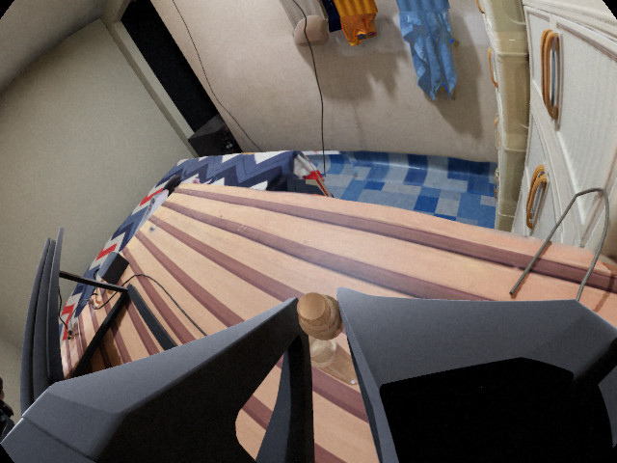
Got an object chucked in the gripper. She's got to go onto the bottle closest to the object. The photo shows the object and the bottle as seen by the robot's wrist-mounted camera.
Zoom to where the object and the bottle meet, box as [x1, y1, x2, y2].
[210, 230, 360, 380]
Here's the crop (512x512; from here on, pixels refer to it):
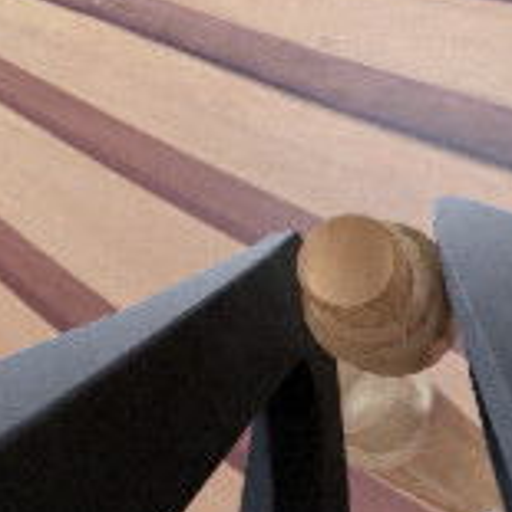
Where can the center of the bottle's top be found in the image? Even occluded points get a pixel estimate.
(349, 388)
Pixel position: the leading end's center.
(394, 312)
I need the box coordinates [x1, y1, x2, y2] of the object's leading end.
[329, 248, 461, 376]
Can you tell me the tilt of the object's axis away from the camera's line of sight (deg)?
10°
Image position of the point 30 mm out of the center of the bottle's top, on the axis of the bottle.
(213, 280)
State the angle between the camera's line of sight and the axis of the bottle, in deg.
28°
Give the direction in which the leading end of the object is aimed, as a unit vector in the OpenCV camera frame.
[0.18, 0.45, 0.87]
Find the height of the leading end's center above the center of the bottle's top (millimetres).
5.1 mm
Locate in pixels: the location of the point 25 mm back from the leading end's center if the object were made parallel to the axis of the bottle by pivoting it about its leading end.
(294, 201)
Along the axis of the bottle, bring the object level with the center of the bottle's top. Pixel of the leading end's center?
(410, 328)
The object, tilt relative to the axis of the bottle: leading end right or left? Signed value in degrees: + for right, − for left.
-11
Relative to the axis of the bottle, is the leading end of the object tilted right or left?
left
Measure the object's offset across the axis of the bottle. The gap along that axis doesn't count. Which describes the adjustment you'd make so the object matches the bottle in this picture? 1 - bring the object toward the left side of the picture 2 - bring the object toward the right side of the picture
1
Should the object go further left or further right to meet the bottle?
left
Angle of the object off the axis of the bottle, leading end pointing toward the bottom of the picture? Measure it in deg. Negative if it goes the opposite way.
-15
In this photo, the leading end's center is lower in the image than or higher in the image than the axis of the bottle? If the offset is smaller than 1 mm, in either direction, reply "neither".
higher
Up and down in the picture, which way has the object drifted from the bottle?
Up
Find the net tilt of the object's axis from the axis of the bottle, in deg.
19°
